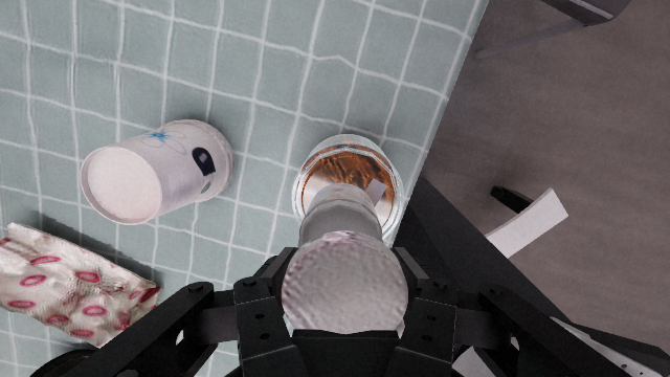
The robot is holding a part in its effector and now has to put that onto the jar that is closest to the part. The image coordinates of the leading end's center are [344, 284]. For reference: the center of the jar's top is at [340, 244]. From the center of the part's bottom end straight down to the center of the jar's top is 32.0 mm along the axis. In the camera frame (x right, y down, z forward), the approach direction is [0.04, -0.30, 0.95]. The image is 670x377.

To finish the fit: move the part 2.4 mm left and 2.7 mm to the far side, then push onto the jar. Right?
Not yet. That move goes the wrong way. Move the part 2.4 mm left and 2.7 mm to the near side. Then push it straight on.
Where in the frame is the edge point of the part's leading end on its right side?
[403, 285]
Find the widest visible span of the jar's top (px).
85
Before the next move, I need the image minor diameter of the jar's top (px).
75
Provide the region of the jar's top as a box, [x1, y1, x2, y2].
[298, 205, 382, 281]
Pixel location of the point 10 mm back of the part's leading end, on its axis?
[344, 298]
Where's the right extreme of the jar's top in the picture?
[383, 246]
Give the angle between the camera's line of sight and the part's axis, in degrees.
35
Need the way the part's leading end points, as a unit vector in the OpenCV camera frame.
[0.03, -0.29, 0.96]
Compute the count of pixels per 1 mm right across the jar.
1.8
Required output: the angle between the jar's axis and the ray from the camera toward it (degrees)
29
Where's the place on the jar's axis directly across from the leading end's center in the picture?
[339, 279]
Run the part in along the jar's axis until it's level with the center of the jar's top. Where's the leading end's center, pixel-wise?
[344, 249]
